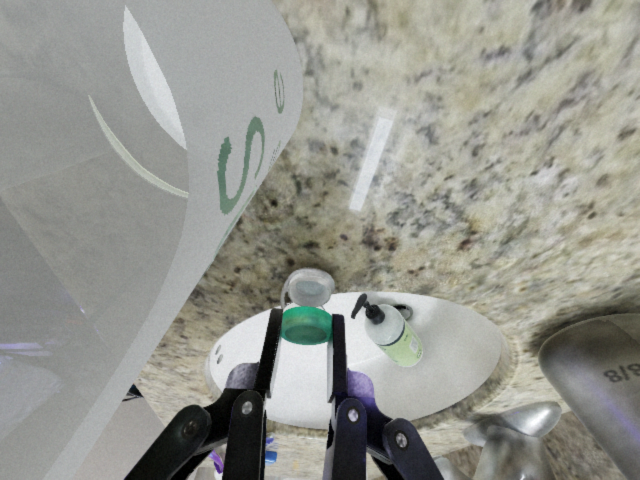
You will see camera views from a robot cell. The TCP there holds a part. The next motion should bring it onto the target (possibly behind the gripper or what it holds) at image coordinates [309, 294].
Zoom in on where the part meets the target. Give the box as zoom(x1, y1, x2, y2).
zoom(270, 250, 370, 350)
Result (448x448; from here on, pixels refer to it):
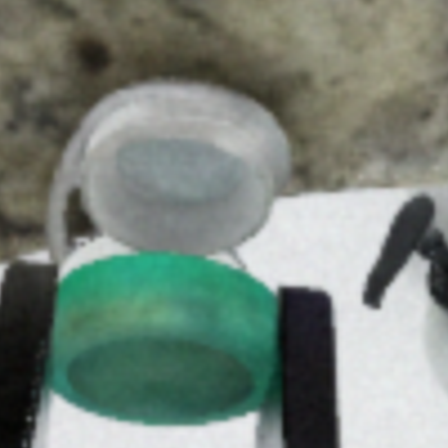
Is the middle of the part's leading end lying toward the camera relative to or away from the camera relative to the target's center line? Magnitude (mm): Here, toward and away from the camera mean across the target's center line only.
Away, 7 mm
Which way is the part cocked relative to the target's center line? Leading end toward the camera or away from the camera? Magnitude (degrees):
Toward, 7°
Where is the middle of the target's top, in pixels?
x=176, y=200
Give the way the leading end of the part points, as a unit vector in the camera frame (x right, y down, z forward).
[0.03, -0.68, 0.73]
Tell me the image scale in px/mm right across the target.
7.3
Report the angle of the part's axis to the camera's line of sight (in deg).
63°
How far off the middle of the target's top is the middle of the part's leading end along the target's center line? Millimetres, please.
12 mm
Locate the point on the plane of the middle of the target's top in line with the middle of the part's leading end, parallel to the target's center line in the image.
x=173, y=234
